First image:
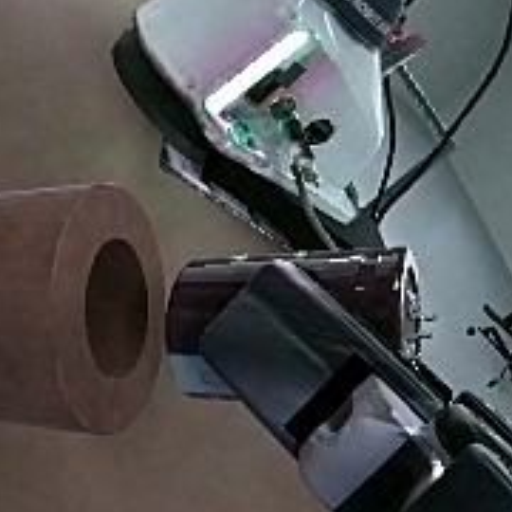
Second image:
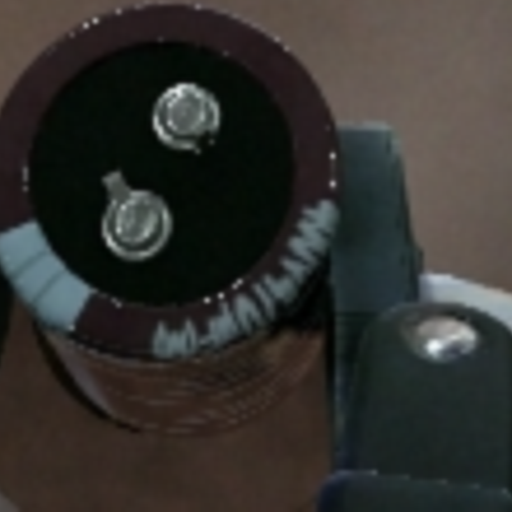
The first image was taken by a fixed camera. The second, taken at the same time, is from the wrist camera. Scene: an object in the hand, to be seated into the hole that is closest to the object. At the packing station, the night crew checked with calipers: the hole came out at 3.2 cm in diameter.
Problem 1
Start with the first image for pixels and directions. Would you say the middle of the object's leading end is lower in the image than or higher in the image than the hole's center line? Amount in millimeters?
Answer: 4 mm lower

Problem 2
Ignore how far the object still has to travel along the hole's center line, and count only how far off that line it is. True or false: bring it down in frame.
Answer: False

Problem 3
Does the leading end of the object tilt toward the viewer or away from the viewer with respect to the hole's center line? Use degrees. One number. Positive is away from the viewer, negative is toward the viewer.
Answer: 9

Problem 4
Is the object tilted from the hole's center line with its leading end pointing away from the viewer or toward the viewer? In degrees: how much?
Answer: 9° away

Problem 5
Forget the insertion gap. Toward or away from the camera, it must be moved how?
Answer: Toward the camera

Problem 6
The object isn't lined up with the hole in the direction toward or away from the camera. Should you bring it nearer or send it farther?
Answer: Nearer
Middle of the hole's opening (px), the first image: (119, 309)
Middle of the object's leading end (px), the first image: (198, 328)
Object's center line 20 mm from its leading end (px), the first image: (286, 329)
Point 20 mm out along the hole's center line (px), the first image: (204, 308)
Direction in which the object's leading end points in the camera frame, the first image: [-0.82, 0.09, 0.57]
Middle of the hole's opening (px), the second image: (166, 291)
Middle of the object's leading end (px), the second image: (191, 289)
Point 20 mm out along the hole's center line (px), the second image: (181, 245)
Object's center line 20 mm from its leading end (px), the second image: (180, 243)
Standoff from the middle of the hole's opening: 18 mm
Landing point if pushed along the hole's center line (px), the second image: (176, 327)
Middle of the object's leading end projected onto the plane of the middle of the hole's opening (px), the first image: (121, 328)
